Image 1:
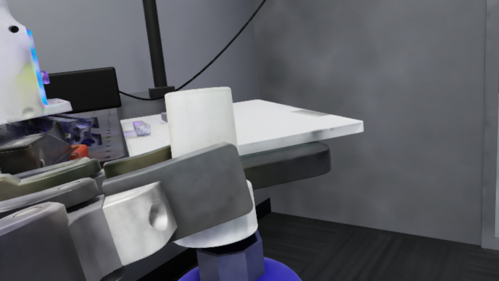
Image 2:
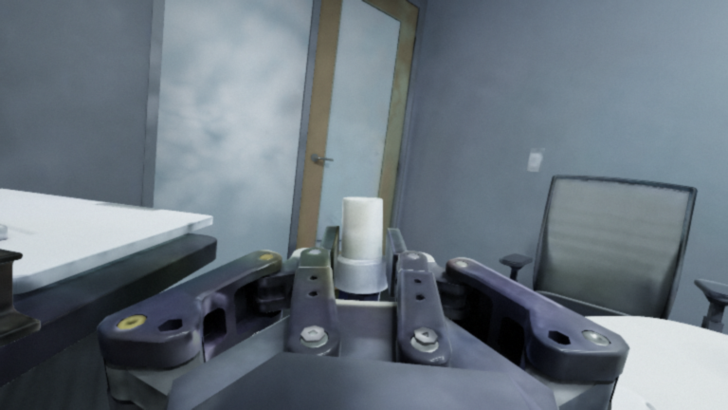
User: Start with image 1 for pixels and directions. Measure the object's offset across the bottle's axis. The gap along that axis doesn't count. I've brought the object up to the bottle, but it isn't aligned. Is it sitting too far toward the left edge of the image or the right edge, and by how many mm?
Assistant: The left edge, 4.1 mm
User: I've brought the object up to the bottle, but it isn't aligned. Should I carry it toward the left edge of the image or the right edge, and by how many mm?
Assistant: The right edge, 4.1 mm
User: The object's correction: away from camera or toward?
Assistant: Away from the camera.
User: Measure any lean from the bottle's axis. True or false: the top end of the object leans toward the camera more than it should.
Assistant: False
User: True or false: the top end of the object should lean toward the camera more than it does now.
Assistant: True
